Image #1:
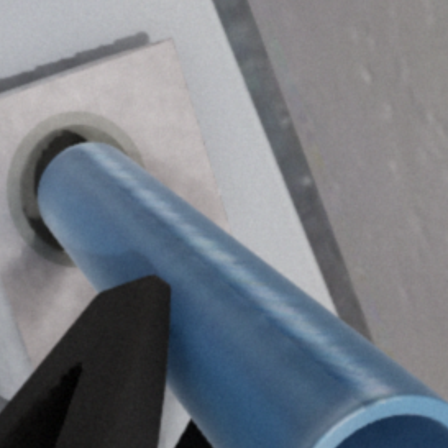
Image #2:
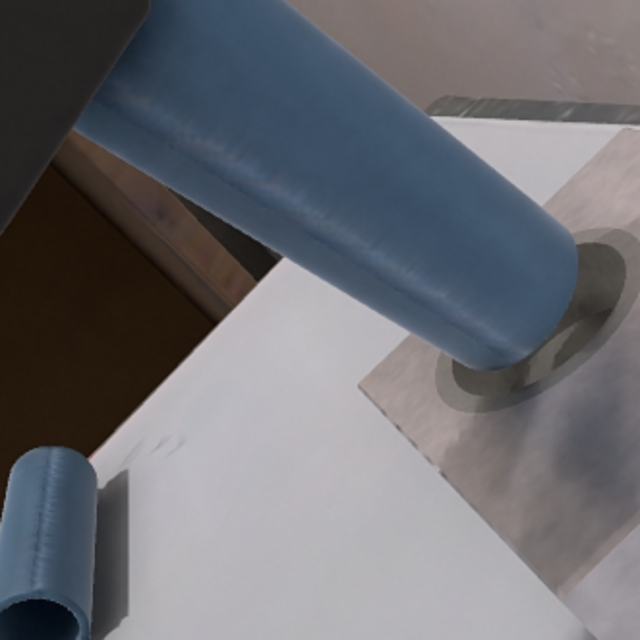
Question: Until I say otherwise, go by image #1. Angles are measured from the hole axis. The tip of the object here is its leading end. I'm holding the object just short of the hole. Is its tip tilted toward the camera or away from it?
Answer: Away from the camera.

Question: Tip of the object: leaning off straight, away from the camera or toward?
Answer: Away

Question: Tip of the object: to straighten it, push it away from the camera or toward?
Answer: Toward

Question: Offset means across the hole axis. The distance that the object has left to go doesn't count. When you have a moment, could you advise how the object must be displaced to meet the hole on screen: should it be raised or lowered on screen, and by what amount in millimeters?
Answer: Raised, 0.9 mm

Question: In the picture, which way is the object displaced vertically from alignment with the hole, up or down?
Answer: Down

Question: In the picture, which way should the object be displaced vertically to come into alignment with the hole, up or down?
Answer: Up

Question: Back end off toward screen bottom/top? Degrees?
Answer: Toward screen bottom, 15°
